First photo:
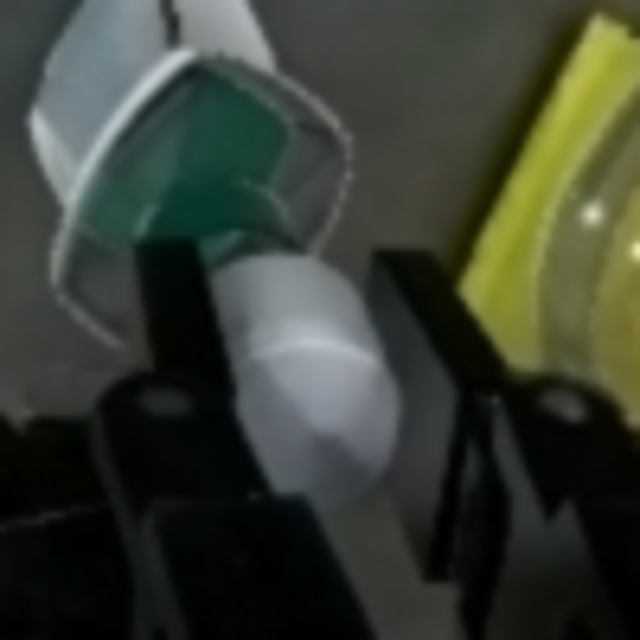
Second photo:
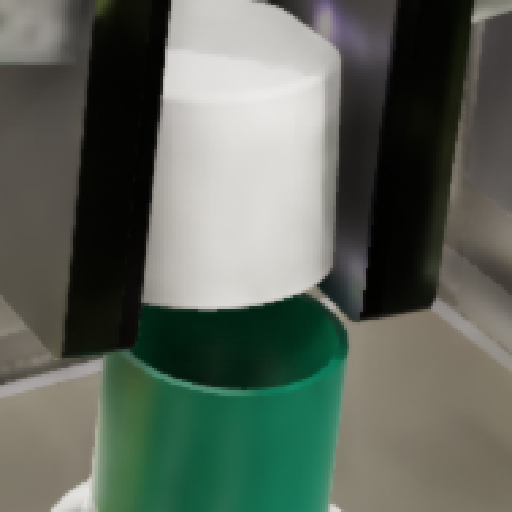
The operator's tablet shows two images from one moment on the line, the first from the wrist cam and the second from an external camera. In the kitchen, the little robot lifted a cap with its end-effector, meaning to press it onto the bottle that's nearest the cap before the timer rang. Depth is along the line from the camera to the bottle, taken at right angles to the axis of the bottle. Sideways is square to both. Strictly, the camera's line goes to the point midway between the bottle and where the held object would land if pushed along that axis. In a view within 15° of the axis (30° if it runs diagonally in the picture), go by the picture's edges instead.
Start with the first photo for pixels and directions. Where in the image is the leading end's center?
(270,341)
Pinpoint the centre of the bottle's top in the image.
(237,304)
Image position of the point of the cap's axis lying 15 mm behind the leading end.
(294,415)
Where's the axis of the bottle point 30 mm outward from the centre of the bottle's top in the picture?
(284,420)
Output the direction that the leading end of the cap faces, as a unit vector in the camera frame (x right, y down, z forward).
[-0.05, -0.50, 0.86]
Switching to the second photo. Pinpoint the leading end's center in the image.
(196,254)
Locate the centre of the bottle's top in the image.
(227,332)
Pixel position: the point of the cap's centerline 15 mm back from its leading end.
(201,85)
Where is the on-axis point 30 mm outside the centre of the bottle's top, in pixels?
(261,12)
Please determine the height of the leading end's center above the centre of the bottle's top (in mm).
7.0 mm
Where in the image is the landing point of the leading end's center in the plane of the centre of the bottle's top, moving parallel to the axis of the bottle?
(188,328)
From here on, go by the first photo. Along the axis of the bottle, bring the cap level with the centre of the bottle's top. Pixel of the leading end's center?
(259,317)
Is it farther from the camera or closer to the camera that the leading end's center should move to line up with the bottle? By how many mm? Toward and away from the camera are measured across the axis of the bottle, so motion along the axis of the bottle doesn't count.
Closer, 2.7 mm
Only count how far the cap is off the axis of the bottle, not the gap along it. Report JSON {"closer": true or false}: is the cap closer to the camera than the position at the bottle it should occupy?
{"closer": false}
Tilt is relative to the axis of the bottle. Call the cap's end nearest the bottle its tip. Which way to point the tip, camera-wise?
Away from the camera.
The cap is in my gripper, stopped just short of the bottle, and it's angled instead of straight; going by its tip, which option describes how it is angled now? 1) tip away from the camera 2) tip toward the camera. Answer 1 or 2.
2
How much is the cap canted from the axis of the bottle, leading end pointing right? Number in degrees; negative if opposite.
3
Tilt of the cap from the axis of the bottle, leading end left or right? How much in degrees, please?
Right, 3°
